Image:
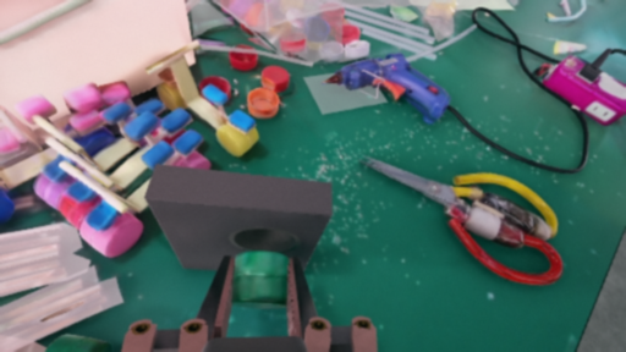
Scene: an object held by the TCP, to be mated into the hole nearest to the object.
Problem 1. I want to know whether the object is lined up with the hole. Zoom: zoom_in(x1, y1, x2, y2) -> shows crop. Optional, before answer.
zoom_in(220, 190, 350, 320)
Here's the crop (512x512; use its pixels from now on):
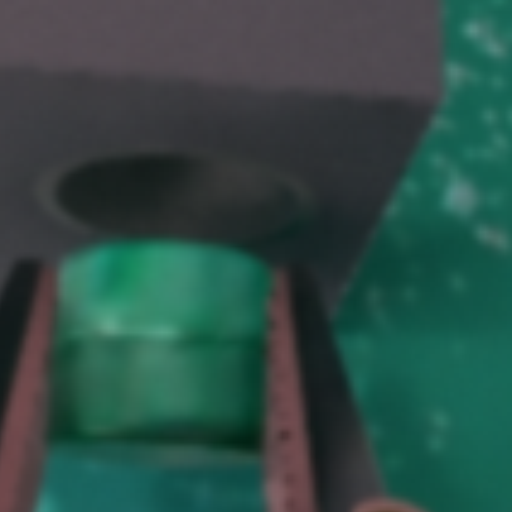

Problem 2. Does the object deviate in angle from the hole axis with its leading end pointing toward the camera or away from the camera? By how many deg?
4° toward

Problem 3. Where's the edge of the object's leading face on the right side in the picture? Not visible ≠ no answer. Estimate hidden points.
(274, 272)

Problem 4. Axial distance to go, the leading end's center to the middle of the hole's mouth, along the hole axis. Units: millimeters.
10 mm

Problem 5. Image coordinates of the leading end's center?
(169, 266)

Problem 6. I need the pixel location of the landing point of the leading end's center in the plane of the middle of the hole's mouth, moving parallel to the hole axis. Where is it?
(175, 203)

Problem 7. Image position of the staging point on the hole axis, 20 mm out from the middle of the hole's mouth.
(164, 333)

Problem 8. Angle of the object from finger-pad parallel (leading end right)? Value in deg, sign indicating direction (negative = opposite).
3

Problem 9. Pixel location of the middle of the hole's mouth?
(178, 203)

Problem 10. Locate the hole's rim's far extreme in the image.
(174, 244)

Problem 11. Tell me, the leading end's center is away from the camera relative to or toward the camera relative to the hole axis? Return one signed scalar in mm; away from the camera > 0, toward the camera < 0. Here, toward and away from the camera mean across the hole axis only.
0
